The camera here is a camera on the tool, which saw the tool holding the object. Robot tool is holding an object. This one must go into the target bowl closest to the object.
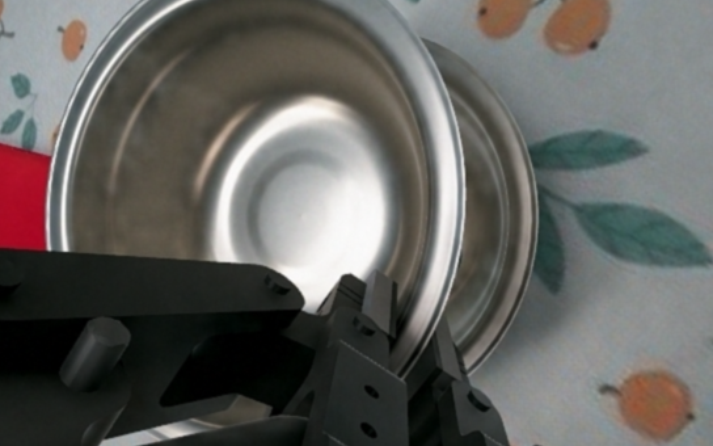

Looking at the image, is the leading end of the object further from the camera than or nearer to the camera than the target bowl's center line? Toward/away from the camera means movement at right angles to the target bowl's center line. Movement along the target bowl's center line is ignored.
further

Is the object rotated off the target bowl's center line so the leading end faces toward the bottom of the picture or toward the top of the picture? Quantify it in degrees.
1° down

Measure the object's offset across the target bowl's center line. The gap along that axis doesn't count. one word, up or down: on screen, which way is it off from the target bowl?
up

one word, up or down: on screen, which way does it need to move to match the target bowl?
down

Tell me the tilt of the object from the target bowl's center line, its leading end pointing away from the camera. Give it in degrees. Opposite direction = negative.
6

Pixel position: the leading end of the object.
(304, 215)

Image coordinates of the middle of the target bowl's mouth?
(345, 222)

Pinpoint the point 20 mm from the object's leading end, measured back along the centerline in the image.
(270, 211)

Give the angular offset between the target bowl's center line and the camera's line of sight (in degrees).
32

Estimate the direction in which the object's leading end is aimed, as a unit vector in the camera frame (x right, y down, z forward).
[0.42, 0.04, 0.91]

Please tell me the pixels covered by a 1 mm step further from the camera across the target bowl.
2.4

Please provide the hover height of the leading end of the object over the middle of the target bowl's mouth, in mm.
16.1

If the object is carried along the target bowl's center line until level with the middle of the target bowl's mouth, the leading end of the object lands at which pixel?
(331, 218)
